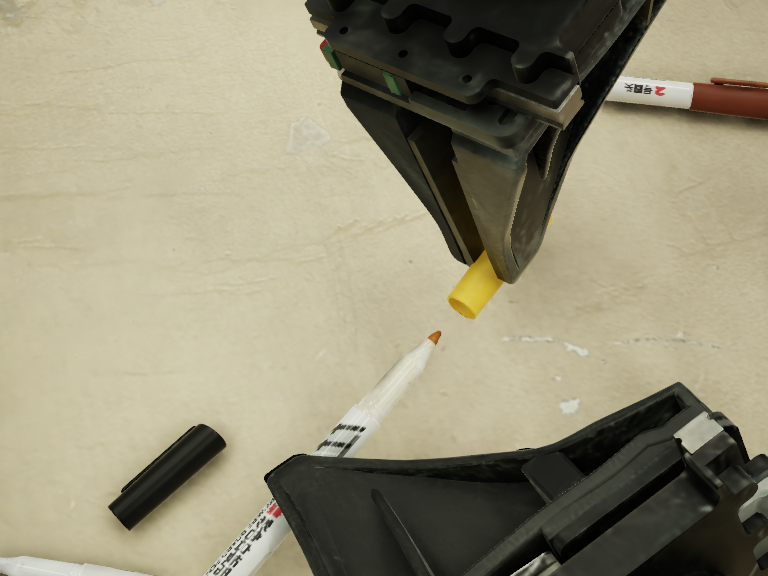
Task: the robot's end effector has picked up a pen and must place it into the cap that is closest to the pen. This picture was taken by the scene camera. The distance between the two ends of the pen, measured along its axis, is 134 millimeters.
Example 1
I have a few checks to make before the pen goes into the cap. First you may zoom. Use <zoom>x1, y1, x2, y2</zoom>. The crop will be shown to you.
<zoom>330, 250, 490, 410</zoom>
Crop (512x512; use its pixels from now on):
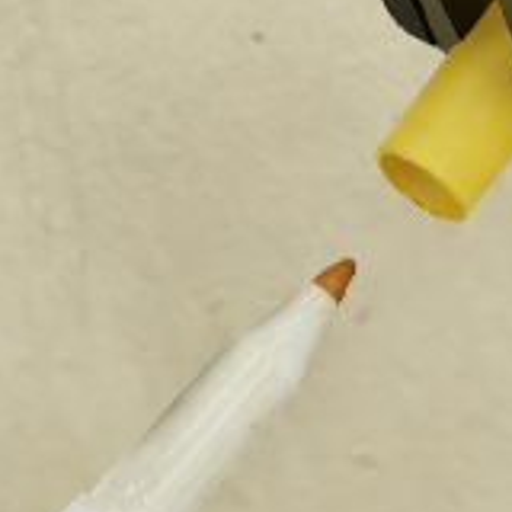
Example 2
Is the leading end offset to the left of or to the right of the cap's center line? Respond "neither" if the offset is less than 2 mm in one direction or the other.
neither
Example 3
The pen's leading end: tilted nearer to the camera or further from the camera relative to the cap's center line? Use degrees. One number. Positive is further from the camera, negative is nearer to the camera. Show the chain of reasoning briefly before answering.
If it were straight, the pen would be seen about 74° from end-on
It's seen about 76° from end-on
Its rear end leans 76 - 74 = 2° further from the camera, so its leading end points nearer to the camera
Answer: -2
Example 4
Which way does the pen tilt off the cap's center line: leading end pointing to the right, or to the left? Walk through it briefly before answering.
Leading end at [353, 260]
20 mm back along its center line: [216, 418]
If it were straight, that would be at [226, 424]
The difference has a component of 12.2 px to the left
At about 10.8 px/mm, that's 12.2 / 10.8 = 1.1 mm
Its rear end leans asin(1.1 / 20) = 3° that way, so its leading end points to the right
Answer: right
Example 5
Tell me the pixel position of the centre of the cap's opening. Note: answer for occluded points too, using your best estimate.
[419, 186]
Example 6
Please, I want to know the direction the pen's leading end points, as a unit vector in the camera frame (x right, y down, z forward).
[0.65, -0.72, 0.25]
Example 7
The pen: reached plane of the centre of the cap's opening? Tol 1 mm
no
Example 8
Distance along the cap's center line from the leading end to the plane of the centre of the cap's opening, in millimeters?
10.3 mm
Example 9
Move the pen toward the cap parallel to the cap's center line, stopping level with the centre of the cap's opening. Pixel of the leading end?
[417, 177]
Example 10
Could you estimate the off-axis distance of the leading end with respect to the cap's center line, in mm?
1.8
